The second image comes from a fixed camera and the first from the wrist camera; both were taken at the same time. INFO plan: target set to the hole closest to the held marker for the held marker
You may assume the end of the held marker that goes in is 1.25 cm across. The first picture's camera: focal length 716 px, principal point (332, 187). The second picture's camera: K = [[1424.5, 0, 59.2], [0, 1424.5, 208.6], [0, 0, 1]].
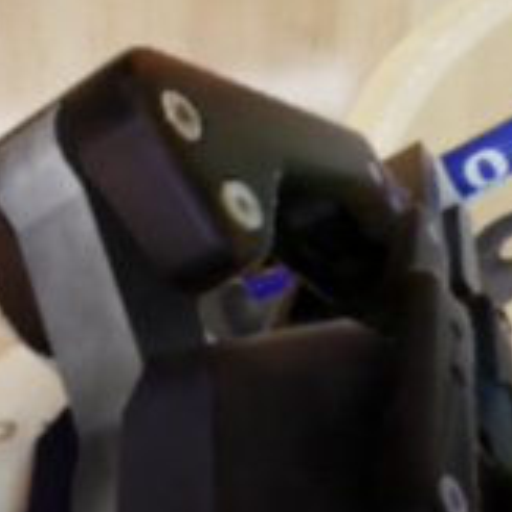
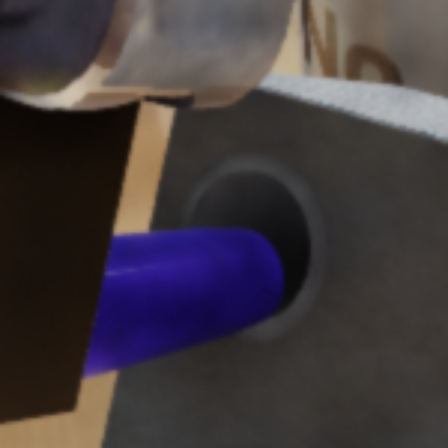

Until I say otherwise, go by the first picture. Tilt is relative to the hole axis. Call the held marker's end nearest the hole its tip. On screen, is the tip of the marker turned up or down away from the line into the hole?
down
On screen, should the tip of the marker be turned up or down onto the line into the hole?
up
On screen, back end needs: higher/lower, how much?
Lower, 2°
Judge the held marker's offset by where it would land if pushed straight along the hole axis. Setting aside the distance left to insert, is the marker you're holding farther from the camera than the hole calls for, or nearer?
Nearer
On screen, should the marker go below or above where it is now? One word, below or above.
below
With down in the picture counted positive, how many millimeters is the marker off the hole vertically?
-5.5 mm
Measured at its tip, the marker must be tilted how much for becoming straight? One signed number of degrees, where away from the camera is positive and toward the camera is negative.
+4°
